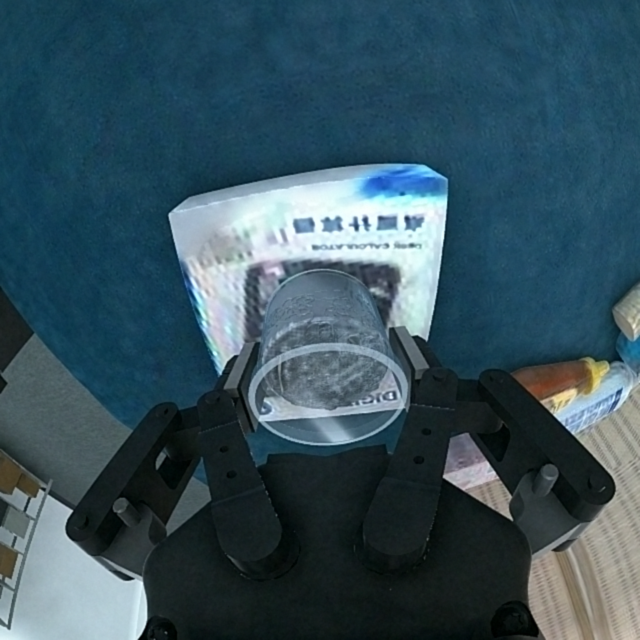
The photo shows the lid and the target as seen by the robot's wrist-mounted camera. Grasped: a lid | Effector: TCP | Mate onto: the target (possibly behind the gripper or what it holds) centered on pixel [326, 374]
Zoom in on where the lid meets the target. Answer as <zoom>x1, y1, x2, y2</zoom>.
<zoom>180, 190, 470, 480</zoom>
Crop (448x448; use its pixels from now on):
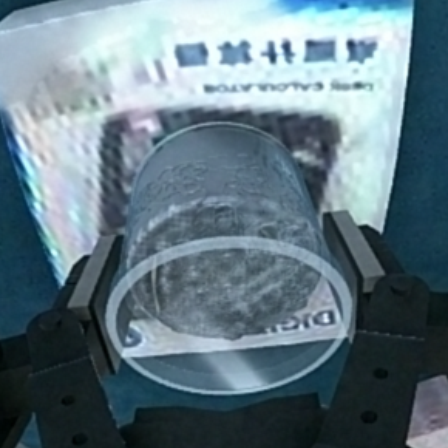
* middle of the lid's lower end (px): (228, 310)
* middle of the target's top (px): (226, 284)
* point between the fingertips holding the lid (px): (226, 255)
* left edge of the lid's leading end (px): (112, 316)
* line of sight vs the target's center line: 45°
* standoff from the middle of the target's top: 11.4 mm
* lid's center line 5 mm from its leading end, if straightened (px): (230, 325)
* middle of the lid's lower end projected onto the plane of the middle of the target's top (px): (225, 278)
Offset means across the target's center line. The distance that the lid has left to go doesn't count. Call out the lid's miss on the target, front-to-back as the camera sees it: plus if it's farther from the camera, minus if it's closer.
-2.4 mm
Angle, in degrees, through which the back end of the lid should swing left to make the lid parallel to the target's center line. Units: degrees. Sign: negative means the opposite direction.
-1
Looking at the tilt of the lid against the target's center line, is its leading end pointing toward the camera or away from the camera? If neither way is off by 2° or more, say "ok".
ok
